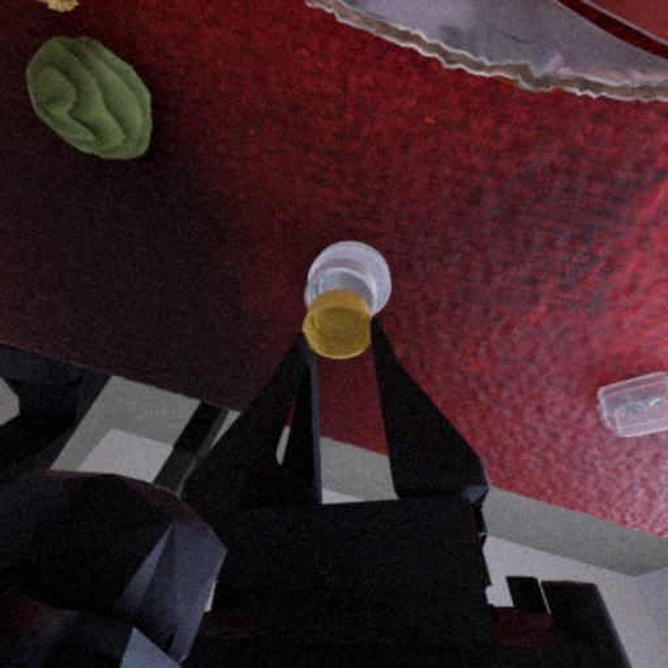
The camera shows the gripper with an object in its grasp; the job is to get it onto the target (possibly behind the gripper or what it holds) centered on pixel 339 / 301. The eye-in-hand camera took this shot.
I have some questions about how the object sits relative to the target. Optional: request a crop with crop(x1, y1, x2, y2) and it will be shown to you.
crop(270, 230, 410, 370)
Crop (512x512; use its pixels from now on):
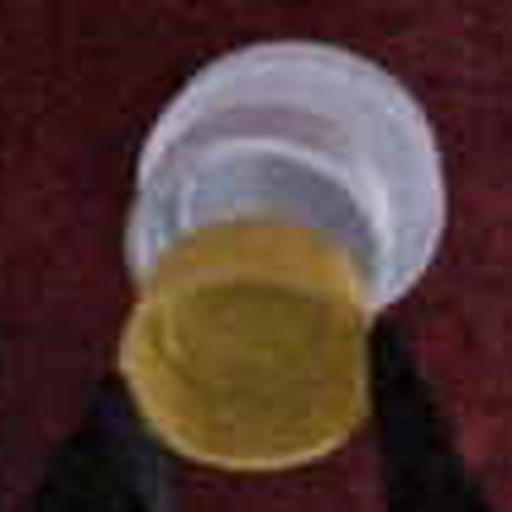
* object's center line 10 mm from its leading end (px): (250, 359)
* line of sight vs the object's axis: 36 deg
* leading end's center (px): (253, 312)
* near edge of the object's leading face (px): (277, 215)
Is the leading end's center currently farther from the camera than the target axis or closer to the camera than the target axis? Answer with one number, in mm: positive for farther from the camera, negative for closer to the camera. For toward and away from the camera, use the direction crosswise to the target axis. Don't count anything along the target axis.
5
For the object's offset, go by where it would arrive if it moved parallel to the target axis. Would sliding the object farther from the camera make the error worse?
Yes
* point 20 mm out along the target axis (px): (232, 350)
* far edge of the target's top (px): (230, 361)
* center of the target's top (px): (256, 260)
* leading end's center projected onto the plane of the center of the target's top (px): (258, 291)
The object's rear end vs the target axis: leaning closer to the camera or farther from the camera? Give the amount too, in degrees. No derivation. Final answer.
0 deg
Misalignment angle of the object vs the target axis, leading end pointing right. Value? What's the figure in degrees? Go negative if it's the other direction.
-6
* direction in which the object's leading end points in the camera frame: [0.05, -0.64, 0.77]
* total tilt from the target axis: 6 deg
